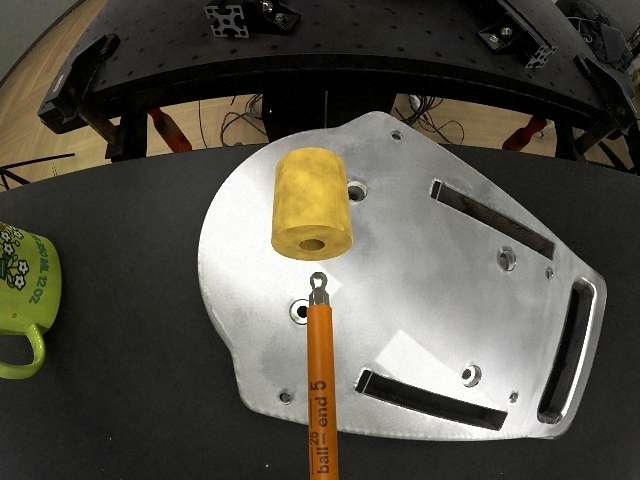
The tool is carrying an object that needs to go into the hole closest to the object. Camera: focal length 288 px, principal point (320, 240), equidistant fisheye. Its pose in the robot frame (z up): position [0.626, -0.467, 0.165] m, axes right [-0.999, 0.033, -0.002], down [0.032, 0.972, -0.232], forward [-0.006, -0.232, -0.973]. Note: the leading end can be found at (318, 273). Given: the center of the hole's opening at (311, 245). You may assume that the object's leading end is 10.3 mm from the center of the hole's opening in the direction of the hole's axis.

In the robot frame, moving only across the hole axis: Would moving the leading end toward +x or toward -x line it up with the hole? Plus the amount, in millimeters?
+x, 1.9 mm
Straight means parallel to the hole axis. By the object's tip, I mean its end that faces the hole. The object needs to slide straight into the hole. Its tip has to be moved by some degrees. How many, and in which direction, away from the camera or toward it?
5 degrees, toward the camera.
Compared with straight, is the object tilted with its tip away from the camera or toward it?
It's tilted with its tip away from the camera.
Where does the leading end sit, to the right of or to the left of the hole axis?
right
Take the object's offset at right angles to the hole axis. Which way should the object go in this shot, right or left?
It should go left.
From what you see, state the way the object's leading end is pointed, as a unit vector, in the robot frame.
[0.00, -0.95, -0.32]
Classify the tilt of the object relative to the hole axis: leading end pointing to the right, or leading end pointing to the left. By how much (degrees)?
0 degrees
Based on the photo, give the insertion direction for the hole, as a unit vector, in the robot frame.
[0.00, -0.97, -0.24]
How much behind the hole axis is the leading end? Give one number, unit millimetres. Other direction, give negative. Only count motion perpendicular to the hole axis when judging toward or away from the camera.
0.4
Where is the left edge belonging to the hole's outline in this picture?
(299, 245)
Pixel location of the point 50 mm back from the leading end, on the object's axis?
(323, 434)
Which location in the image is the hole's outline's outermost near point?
(311, 239)
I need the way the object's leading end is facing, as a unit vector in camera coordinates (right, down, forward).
[-0.03, -0.85, 0.53]
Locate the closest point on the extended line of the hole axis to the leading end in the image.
(312, 273)
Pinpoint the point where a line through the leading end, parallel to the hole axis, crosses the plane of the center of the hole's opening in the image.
(317, 245)
